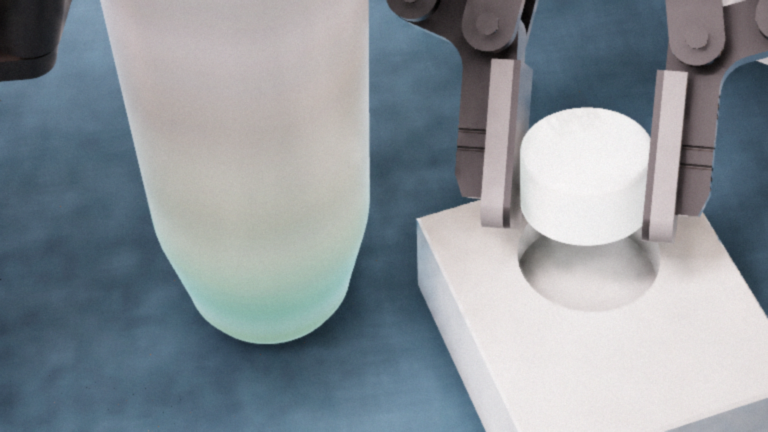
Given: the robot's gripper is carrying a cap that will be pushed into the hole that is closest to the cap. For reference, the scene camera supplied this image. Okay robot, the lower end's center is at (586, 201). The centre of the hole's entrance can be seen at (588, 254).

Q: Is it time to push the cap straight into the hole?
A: Not yet. Tilt the cap's top 4° right and 8° toward the camera, pivoting on its lower end. Shift the cap 1.8 mm right and 5.9 mm toward the camera. Then slide it straight in.

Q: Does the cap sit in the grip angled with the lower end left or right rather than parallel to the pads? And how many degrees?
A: 0°

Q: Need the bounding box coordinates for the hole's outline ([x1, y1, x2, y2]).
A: [517, 199, 660, 311]

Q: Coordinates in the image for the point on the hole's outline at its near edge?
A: (583, 311)

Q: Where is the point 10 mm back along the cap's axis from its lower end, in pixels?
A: (586, 168)

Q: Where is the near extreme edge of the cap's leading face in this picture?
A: (581, 246)

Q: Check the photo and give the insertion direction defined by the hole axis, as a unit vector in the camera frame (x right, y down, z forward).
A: [0.03, 0.63, 0.78]

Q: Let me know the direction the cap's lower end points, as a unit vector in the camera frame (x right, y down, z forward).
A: [0.07, 0.74, 0.67]

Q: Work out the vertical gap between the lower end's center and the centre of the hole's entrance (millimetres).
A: 12.2

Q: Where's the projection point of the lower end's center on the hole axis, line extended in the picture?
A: (592, 221)

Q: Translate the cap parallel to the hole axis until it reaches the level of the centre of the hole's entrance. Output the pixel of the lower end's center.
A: (583, 233)

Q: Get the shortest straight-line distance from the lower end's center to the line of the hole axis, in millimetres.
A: 6.2
